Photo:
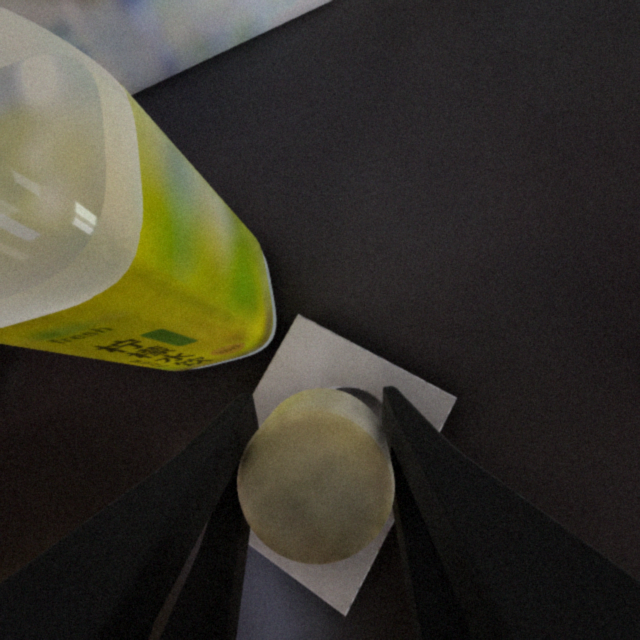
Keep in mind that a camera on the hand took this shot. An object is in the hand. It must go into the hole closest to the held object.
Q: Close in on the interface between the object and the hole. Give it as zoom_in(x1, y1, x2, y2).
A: zoom_in(220, 320, 440, 540)
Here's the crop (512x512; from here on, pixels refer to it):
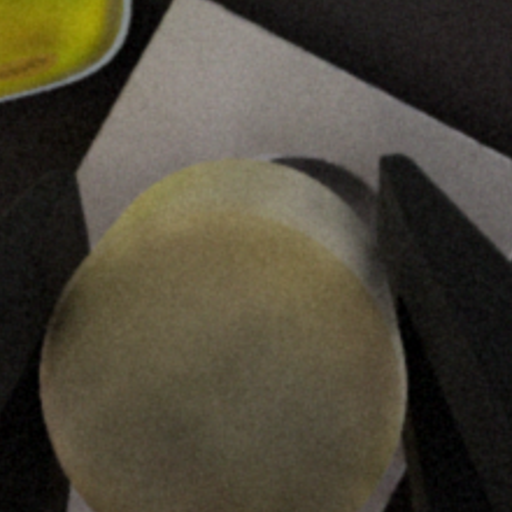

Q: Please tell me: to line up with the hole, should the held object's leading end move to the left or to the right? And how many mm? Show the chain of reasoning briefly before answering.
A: Leading end at x=238, y=309, hole at x=283, y=282
Gap along the axis ≈ 36.4 mm
Pushed straight in, it lands at x=284, y=284
Its miss has a component of 1.1 px to the right
Scale that way ≈ 6.67 px/mm
Offset = 1.1 / 6.67 = 0.2 mm
Answer: left, 0.2 mm

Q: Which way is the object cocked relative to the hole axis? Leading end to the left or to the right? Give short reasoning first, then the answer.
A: Leading end at x=238, y=309
20 mm back along its center line: x=220, y=388
If it were straight, that would be at x=196, y=332
The difference has a component of 22.5 px to the right
At about 10.77 px/mm, that's 22.5 / 10.77 = 2.1 mm
Its rear end leans asin(2.1 / 20) = 6° that way, so its leading end points to the left
Answer: left

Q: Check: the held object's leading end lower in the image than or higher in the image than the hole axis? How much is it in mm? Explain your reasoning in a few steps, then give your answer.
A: Leading end at x=238, y=309, hole at x=283, y=282
Gap along the axis ≈ 36.4 mm
Pushed straight in, it lands at x=284, y=284
Its miss has a component of 1.7 px toward the bottom of the picture
Scale that way ≈ 7.01 px/mm
Offset = 1.7 / 7.01 = 0.2 mm
Answer: lower, 0.2 mm

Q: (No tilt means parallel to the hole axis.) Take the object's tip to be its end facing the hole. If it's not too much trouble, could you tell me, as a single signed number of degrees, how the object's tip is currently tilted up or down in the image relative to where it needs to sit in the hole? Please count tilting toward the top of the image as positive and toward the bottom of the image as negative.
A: +14°

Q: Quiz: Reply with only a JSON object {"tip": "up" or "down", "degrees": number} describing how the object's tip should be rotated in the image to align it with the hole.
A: {"tip": "down", "degrees": 14}

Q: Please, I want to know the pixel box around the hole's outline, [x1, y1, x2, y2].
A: [159, 152, 414, 420]

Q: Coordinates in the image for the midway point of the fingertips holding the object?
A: x=230, y=204

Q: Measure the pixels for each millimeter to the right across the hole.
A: 6.7

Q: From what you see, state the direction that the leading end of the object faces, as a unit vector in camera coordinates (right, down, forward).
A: [0.09, -0.03, 1.00]
